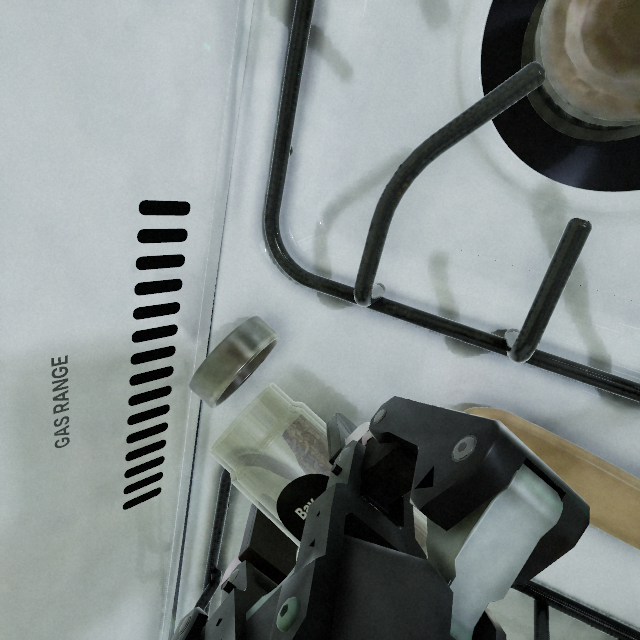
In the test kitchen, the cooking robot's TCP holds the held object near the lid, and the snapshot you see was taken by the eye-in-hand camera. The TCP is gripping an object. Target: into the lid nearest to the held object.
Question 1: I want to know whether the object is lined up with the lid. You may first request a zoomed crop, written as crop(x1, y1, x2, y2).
crop(60, 280, 370, 590)
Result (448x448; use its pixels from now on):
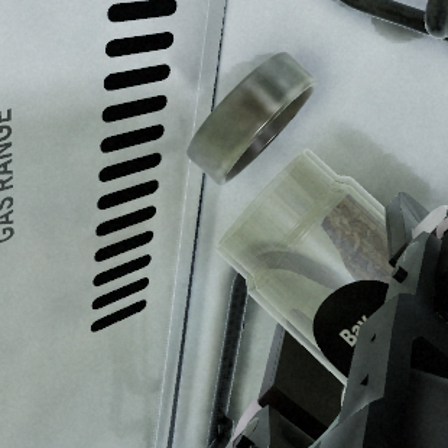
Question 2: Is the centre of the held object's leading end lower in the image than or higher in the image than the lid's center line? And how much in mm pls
15 mm lower
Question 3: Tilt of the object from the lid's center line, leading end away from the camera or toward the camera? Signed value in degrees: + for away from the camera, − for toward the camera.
1
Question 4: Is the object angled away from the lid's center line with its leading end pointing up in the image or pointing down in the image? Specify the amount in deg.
0°
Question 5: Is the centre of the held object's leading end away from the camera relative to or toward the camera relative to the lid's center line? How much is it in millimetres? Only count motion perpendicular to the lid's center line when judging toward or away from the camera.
Can't tell exactly from this view: probably between 12 mm toward and 4 mm away. A closer look or another angle would help.
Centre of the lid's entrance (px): [270, 133]
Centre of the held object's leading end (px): [262, 197]
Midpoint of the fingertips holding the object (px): [364, 272]
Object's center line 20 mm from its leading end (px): [313, 244]
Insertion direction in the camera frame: [-0.75, -0.66, 0.07]
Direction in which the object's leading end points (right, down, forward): [-0.75, -0.66, 0.09]
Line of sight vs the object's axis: 86°
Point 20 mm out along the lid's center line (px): [319, 177]
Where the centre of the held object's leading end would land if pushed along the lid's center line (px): [232, 169]
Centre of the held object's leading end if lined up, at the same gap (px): [299, 158]
